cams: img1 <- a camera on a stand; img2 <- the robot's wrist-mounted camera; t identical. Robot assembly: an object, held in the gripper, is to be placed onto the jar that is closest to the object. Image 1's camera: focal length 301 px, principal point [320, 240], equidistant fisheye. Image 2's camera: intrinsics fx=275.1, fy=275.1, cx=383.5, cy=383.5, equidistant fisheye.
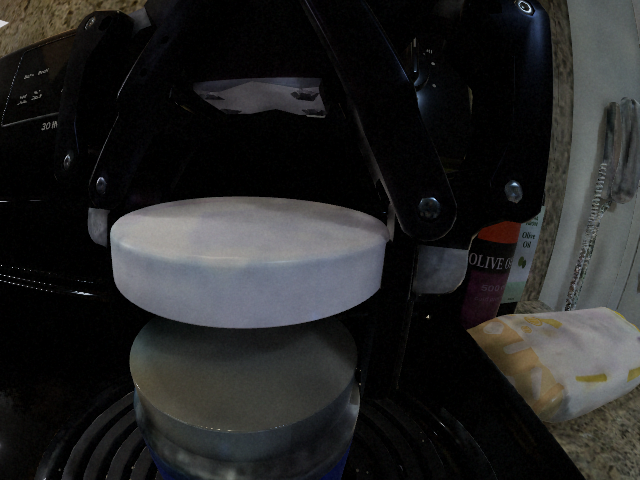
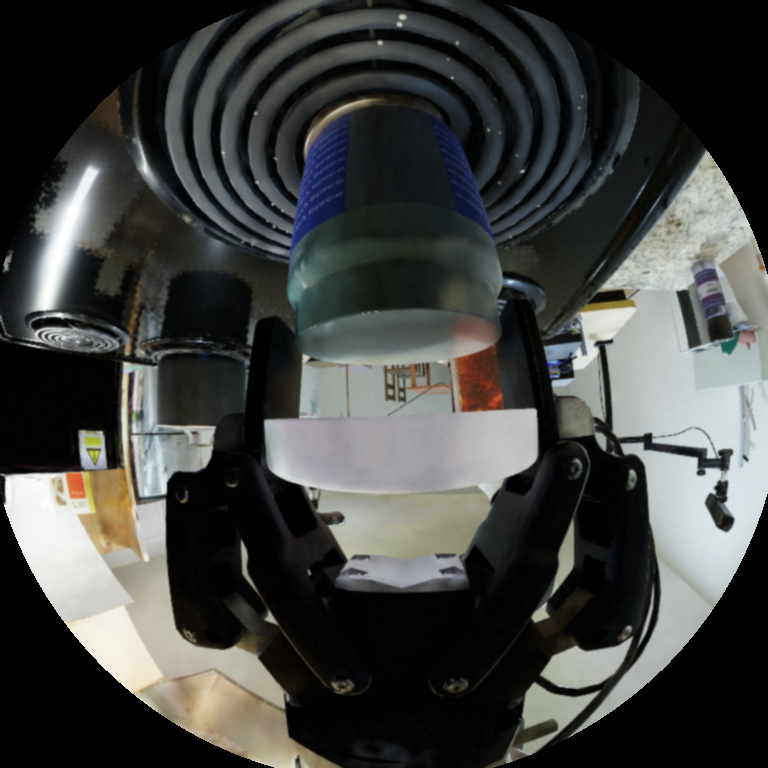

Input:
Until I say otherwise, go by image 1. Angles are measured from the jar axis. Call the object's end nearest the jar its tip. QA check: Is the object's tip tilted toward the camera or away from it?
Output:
The tip is tilted 2° toward the camera.
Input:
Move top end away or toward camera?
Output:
toward
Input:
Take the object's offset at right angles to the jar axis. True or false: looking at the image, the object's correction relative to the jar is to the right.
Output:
False
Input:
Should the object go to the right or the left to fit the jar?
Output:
It should go to the left.
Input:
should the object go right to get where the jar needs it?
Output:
no
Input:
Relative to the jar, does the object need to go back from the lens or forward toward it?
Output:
Forward toward the lens, 7.0 mm.
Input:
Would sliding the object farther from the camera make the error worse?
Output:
Yes
